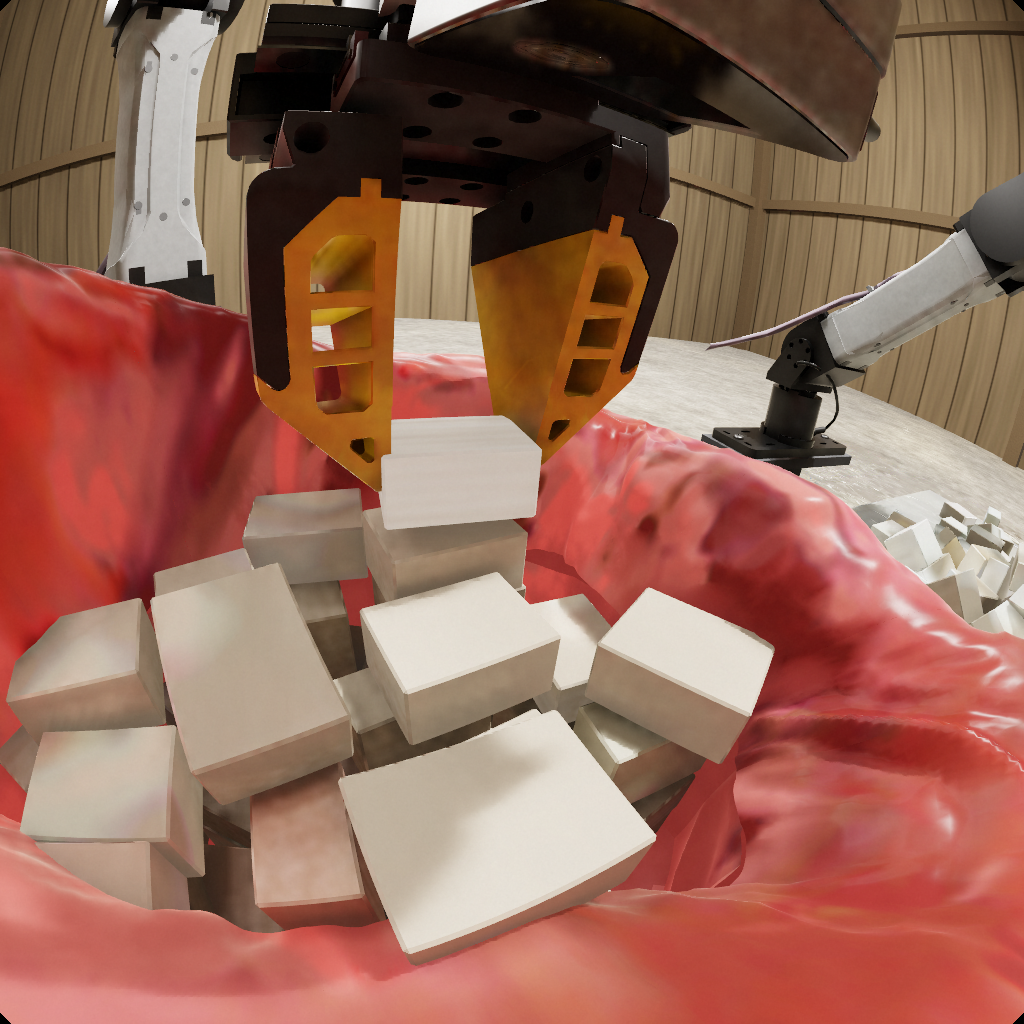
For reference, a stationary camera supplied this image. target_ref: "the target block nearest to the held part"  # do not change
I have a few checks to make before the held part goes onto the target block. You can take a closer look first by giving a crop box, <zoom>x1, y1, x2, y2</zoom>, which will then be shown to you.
<zoom>270, 280, 640, 650</zoom>
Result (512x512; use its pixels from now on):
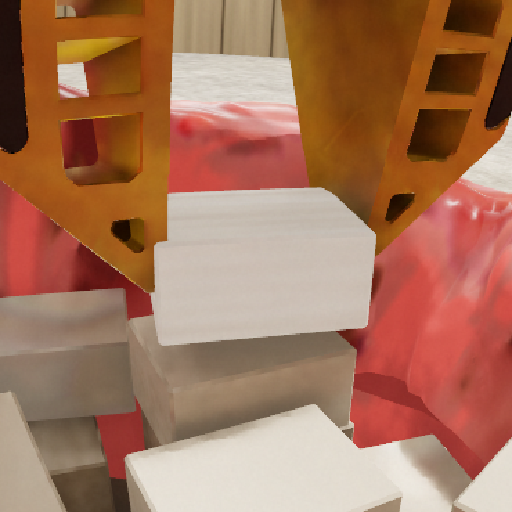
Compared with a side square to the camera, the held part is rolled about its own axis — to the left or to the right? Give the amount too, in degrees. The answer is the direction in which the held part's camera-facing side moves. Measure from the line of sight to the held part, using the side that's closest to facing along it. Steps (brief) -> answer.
Across its lower end, its midline runs from [152, 310] to [343, 296]
Square to the camera, that would run from [153, 302] to [348, 304]
So it's rolled about 12° to the right
So: 12 degrees right
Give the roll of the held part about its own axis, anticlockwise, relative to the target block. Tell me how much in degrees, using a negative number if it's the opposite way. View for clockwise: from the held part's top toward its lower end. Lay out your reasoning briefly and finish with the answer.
Across its lower end, its midline runs from [152, 310] to [343, 296]
Matched to the target block, that would run from [156, 320] to [335, 288]
So it's rolled about 12° clockwise
So: -12
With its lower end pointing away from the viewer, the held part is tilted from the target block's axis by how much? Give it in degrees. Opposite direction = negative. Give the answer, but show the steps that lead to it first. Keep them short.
Lower end at [250, 303]
10 mm back along its center line: [251, 251]
If it were straight, that would be at [252, 252]
The difference has a component of 0.4 px away from the viewer
At about 2.16 px/mm, that's 0.4 / 2.16 = 0.2 mm
Its top leans asin(0.2 / 10) = 1° that way, so its lower end points toward the viewer
So: -1
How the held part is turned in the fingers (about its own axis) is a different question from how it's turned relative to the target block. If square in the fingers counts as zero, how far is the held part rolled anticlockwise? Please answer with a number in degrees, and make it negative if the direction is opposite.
-12
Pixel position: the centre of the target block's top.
[238, 333]
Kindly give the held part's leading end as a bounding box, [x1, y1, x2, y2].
[147, 268, 368, 347]
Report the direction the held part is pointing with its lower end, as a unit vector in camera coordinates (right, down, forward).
[-0.07, 0.89, 0.45]
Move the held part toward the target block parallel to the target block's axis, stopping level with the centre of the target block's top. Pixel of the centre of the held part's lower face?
[250, 332]
